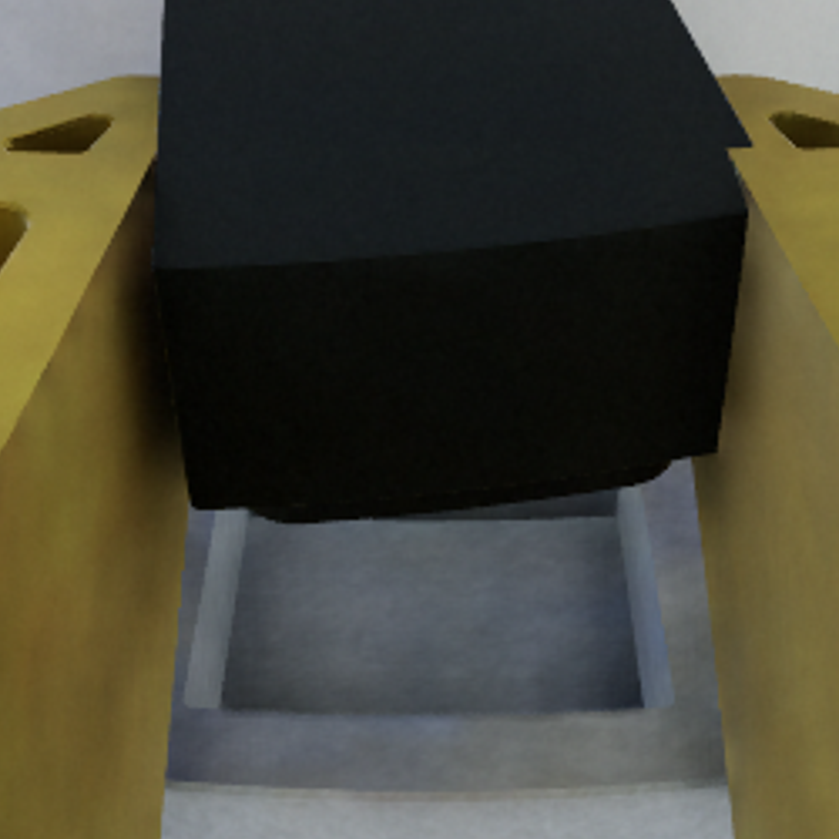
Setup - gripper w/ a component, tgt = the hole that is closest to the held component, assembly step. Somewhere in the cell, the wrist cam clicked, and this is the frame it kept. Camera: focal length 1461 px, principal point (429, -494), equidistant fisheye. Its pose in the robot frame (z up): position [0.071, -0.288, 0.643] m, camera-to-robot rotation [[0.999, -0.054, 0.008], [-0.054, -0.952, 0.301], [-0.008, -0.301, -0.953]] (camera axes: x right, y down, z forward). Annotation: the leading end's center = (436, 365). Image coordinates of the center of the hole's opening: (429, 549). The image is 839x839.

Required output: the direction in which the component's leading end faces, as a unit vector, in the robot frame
[-0.04, -0.87, -0.49]
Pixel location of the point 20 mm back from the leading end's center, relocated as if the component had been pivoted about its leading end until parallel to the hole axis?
(433, 119)
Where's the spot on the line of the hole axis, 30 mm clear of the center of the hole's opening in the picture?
(424, 251)
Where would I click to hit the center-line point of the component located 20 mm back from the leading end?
(434, 132)
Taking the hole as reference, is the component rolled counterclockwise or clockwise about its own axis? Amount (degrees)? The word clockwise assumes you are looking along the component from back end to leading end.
counterclockwise, 8°
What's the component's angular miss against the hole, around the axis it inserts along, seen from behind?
8 degrees counterclockwise
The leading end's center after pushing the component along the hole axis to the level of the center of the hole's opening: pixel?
(439, 567)
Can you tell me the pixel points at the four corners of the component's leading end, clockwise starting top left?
(228, 254), (588, 222), (687, 480), (241, 531)
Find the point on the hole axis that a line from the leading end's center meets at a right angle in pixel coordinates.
(426, 347)
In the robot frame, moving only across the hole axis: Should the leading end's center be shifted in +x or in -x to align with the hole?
-x
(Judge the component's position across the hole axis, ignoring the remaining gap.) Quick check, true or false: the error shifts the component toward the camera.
True
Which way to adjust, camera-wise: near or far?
Far.
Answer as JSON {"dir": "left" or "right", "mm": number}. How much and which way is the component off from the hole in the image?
{"dir": "right", "mm": 0.7}
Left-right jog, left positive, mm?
0.7 mm
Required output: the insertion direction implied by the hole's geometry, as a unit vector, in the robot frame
[-0.04, -0.90, -0.43]
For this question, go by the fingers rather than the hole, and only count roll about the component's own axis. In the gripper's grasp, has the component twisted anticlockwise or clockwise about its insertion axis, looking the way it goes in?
Anticlockwise
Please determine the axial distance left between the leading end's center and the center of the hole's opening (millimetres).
21.5 mm
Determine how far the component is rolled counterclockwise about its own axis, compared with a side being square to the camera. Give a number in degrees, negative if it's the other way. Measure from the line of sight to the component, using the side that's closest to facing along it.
8
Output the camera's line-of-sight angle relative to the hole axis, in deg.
41°
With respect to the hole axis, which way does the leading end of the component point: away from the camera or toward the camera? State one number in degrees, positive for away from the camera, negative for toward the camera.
4
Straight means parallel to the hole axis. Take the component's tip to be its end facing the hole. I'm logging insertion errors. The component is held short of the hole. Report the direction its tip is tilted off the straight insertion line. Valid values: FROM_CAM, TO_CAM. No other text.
FROM_CAM
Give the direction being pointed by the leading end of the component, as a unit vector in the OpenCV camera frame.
[0.01, 0.98, 0.20]
